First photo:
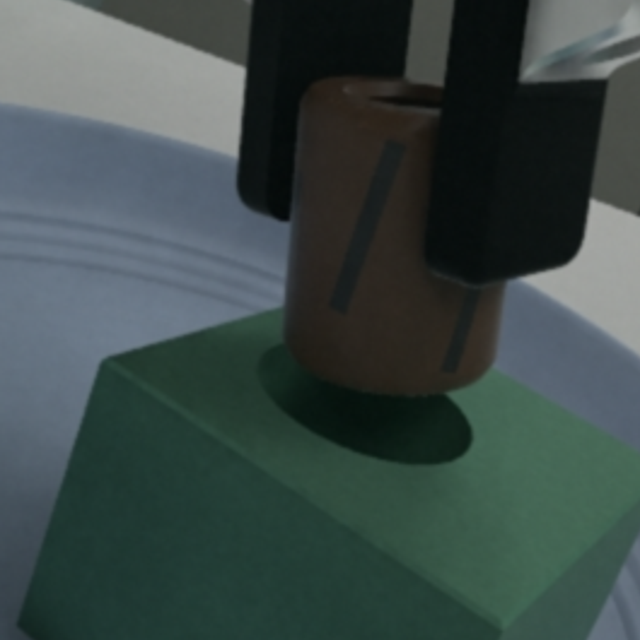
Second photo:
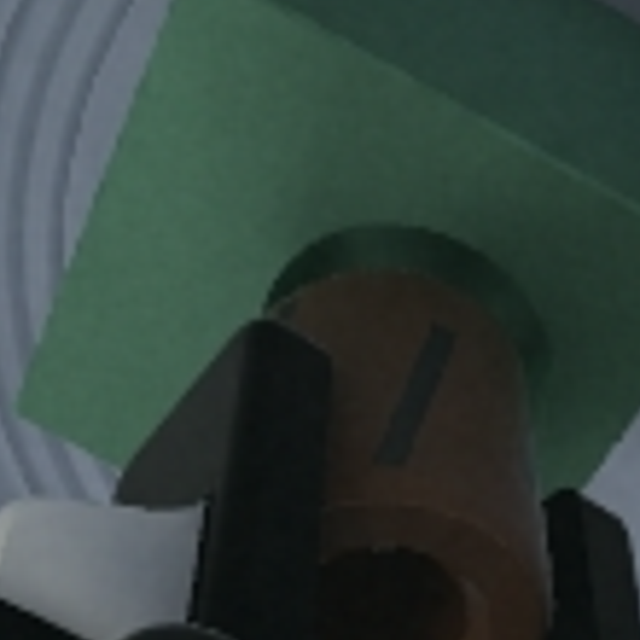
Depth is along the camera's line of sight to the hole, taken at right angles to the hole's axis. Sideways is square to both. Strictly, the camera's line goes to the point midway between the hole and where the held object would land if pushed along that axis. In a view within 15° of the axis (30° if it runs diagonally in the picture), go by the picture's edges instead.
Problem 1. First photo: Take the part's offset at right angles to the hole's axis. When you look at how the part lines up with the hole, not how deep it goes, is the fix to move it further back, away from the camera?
Yes

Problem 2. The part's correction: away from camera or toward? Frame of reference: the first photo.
Away from the camera.

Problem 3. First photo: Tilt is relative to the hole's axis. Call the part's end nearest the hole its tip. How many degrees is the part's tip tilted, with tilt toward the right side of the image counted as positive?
14°

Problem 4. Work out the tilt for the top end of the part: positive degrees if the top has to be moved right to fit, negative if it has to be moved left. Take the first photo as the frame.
+14°

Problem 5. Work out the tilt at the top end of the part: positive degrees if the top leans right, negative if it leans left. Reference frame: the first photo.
-14°
